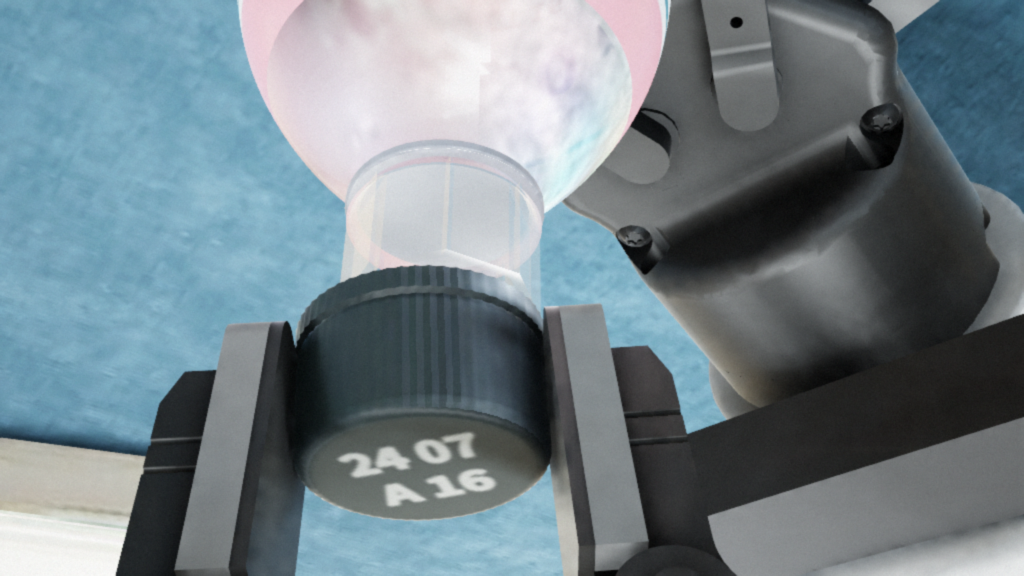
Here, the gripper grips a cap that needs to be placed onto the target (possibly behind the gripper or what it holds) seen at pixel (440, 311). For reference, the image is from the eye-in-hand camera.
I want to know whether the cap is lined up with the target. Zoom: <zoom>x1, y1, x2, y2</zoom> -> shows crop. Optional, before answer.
<zoom>180, 110, 600, 530</zoom>
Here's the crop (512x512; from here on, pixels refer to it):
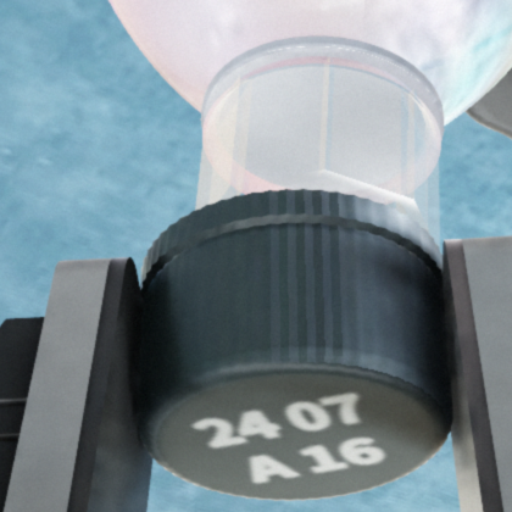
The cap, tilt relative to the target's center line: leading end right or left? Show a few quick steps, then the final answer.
Leading end at (294, 276)
10 mm back along its center line: (295, 361)
If it were straight, that would be at (289, 360)
The difference has a component of 6.3 px right
At about 10.14 px/mm, that's 6.3 / 10.14 = 0.6 mm
Its tail end leans asin(0.6 / 10) = 3° that way, so its leading end points left
Answer: left
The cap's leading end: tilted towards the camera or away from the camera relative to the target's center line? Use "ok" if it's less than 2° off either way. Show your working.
If it were straight, the cap would be seen about 56° from end-on
It's seen about 57° from end-on
Its tail end leans 57 - 56 = 1° away from the camera, so its leading end points towards the camera
Answer: ok
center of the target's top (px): (317, 246)
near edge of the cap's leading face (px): (298, 187)
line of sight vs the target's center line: 55°
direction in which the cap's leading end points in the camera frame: [-0.06, -0.82, 0.57]
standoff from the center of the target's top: 4.1 mm
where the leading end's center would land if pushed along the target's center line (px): (296, 244)
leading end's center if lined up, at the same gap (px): (315, 278)
